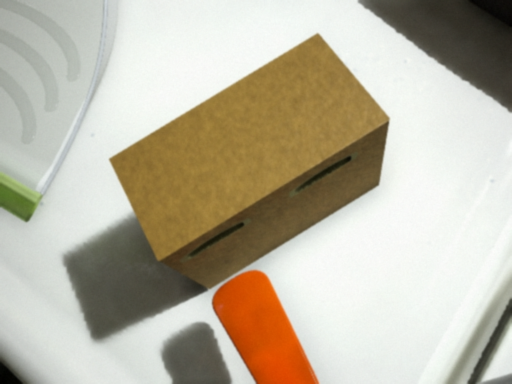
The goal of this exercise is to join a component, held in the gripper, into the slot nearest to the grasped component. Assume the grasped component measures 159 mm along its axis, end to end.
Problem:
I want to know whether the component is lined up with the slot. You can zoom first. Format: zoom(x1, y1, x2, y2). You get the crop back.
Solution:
zoom(40, 134, 290, 384)
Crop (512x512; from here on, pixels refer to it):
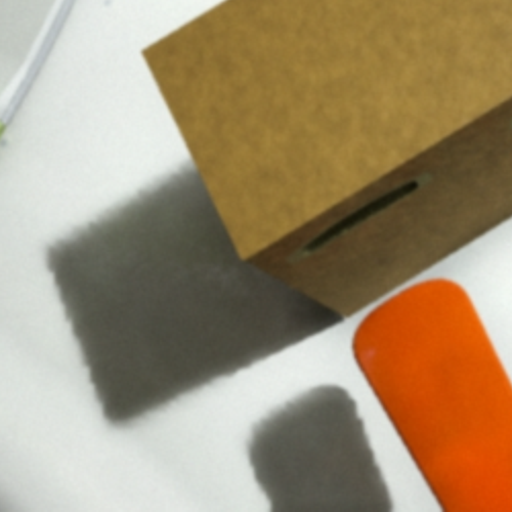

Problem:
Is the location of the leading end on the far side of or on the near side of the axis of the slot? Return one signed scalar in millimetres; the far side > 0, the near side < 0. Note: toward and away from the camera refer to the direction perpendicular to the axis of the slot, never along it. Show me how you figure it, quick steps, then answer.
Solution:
Leading end at (395, 295), slot at (358, 217)
Gap along the axis ≈ 12.5 mm
Pushed straight in, it lands at (363, 237)
Its miss has a component of 20.3 px to the far side
Scale that way ≈ 1.93 px/mm
Offset = 20.3 / 1.93 = 10.5 mm
Answer: 10.5
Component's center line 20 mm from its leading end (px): (448, 397)
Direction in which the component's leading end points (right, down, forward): [-0.47, -0.79, 0.39]
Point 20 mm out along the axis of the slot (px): (412, 316)
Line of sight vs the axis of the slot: 69 degrees
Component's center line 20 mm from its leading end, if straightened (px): (450, 396)
